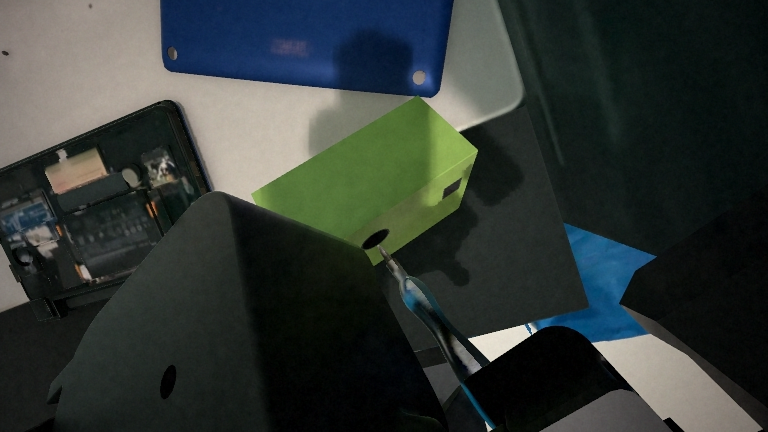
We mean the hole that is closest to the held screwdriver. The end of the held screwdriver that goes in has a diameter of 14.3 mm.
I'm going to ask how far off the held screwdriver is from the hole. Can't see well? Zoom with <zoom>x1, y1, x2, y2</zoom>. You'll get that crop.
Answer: <zoom>340, 230, 470, 360</zoom>
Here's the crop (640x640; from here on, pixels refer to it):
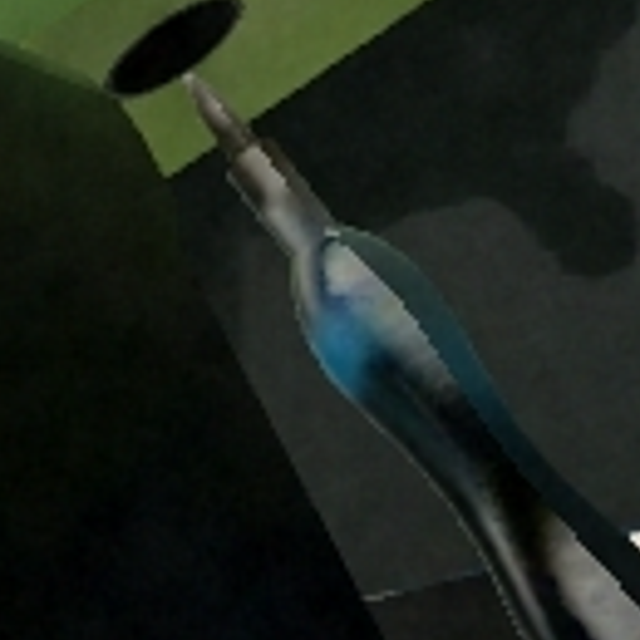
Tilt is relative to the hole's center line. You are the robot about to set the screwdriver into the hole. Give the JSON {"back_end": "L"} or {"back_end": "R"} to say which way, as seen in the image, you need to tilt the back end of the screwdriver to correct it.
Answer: {"back_end": "L"}
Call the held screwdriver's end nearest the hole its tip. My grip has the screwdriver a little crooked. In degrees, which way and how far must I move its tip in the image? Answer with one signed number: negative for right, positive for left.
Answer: -2°
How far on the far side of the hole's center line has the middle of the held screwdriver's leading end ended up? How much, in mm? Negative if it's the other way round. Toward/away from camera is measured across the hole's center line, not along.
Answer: -2.0
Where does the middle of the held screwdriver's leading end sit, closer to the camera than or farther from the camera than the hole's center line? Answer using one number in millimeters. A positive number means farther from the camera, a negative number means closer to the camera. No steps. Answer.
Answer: -2.0
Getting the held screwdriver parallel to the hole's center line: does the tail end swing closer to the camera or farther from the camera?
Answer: closer
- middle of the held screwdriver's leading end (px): (186, 74)
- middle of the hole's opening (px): (174, 48)
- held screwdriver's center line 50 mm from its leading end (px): (480, 462)
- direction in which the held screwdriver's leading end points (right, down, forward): [-0.59, -0.74, 0.31]
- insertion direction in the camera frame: [-0.55, -0.73, 0.40]
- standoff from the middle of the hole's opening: 4.1 mm
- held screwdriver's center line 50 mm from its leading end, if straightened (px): (467, 477)
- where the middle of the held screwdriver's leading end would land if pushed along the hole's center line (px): (167, 46)
